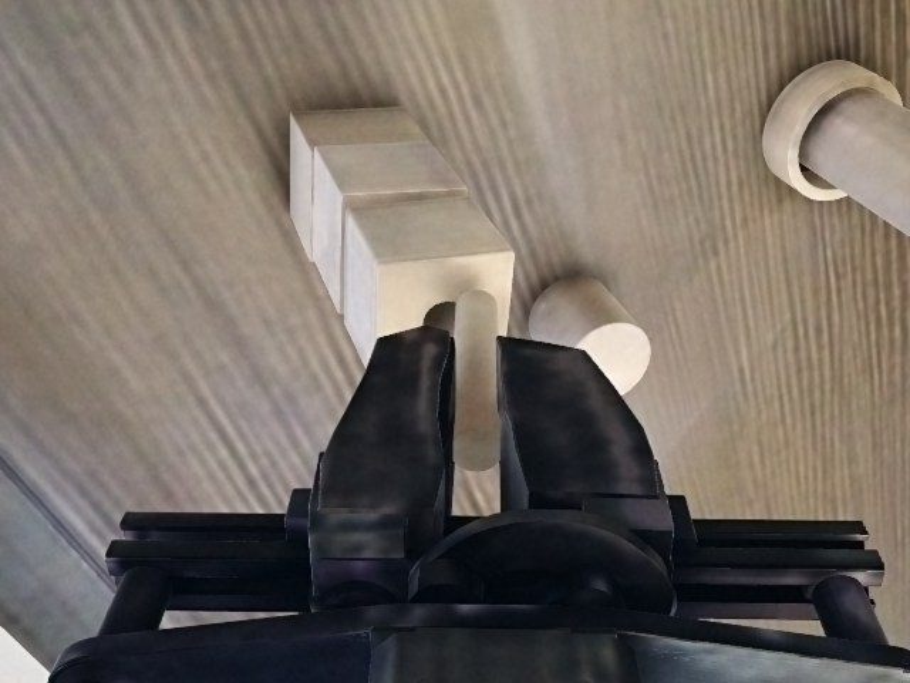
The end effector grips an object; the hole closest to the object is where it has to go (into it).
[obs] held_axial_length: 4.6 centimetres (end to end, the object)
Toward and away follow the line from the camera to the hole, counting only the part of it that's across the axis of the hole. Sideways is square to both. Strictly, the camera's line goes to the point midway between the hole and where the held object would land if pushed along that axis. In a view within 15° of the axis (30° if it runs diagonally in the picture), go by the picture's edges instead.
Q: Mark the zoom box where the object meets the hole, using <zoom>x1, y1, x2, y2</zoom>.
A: <zoom>380, 170, 600, 390</zoom>
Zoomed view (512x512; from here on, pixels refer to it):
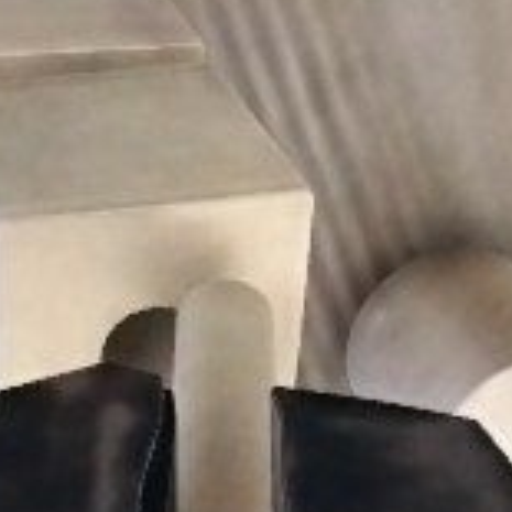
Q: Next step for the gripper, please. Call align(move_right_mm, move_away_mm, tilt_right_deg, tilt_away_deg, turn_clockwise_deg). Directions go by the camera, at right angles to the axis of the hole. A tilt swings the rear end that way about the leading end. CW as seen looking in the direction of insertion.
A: align(-7.0, 2.9, 17, 11, 0)
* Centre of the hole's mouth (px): (151, 352)
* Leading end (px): (225, 320)
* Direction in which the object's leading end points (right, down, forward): [0.02, -0.53, 0.85]
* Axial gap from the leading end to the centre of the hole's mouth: 5.6 mm
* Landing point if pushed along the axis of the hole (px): (204, 288)
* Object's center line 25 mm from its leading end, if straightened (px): (333, 482)
